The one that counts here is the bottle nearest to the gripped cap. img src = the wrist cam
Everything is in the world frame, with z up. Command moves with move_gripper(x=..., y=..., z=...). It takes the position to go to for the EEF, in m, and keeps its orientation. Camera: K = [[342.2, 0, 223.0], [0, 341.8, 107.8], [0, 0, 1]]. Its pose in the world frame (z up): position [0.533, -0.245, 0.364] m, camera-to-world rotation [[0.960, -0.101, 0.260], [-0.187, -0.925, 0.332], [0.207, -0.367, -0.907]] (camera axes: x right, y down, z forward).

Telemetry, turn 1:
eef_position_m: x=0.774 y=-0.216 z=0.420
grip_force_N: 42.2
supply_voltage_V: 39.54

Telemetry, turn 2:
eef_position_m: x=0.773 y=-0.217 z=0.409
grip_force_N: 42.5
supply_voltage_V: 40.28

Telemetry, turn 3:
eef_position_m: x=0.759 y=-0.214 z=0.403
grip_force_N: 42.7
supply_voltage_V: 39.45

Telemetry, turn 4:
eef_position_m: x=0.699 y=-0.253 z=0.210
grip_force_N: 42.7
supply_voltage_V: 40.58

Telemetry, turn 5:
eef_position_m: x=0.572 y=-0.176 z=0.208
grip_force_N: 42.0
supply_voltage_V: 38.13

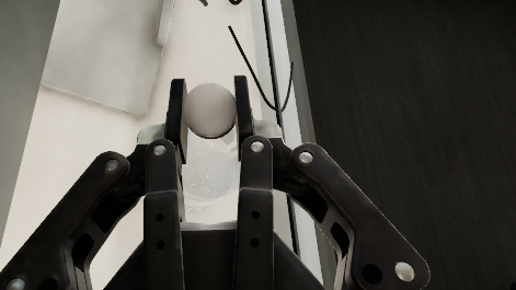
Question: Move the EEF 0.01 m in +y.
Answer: move_gripper(x=0.572, y=-0.166, z=0.208)
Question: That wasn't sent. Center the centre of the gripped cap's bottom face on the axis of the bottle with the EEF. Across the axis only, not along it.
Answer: move_gripper(x=0.579, y=-0.183, z=0.208)
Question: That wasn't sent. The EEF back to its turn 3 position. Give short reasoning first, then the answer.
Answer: Now at x=0.572 y=-0.176 z=0.208
Move by x=0.187 y=-0.038 z=0.195
x: 0.572 + 0.187 = 0.759
y: -0.176 - 0.038 = -0.214
z: 0.208 + 0.195 = 0.403
Answer: move_gripper(x=0.759, y=-0.214, z=0.403)
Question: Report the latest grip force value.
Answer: 42.0 N
